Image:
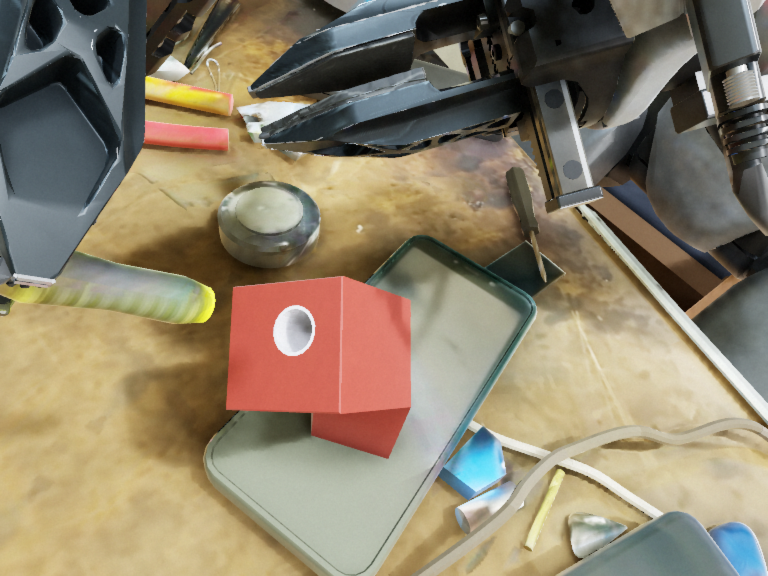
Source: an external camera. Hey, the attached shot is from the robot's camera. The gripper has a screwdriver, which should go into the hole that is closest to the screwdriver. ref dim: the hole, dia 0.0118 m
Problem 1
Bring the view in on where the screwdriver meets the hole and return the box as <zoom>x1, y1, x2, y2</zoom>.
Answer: <zoom>0, 120, 430, 550</zoom>
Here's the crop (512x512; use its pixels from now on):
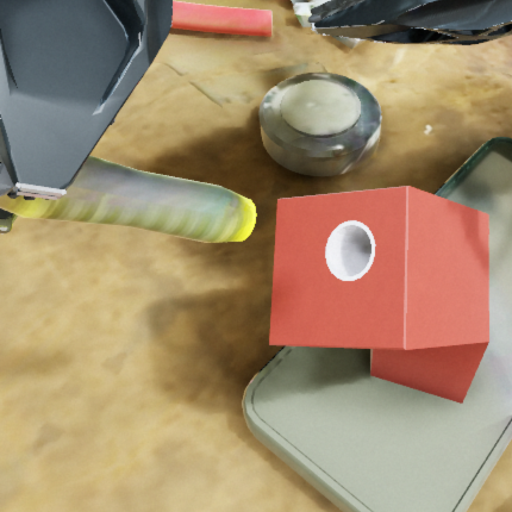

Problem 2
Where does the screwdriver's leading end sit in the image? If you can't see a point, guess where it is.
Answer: (242, 219)

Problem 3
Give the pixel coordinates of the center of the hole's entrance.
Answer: (349, 250)

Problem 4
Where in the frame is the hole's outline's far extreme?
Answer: (329, 247)

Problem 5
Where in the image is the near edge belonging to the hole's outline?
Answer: (371, 254)

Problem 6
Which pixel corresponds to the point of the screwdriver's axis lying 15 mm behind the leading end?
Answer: (164, 204)

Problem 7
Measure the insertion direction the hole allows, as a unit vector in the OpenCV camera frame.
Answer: [0.44, 0.16, 0.88]

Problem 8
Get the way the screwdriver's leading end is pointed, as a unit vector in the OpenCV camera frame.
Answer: [0.60, 0.19, 0.78]

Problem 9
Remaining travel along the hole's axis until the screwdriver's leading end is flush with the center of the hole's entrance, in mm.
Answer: 31.5 mm

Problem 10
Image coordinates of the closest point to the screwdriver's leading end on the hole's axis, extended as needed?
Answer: (247, 235)

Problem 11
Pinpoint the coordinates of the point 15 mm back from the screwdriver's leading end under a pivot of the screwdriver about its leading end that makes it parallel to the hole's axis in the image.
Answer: (174, 207)

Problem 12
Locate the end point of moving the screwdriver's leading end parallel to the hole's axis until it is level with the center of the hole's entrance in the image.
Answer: (345, 238)

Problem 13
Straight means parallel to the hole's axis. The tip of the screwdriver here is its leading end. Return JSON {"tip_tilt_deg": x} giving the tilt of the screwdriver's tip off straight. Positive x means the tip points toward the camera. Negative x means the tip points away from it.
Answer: {"tip_tilt_deg": 11}

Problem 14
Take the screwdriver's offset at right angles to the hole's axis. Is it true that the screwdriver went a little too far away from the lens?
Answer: Yes

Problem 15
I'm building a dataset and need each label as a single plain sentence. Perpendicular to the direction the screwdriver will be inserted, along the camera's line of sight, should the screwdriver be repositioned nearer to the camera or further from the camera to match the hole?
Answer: It should be repositioned nearer to the camera.

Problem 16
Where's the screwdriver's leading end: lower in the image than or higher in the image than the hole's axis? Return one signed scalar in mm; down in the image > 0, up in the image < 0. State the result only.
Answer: -2.6

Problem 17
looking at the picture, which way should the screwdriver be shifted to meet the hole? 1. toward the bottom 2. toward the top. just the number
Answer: 1
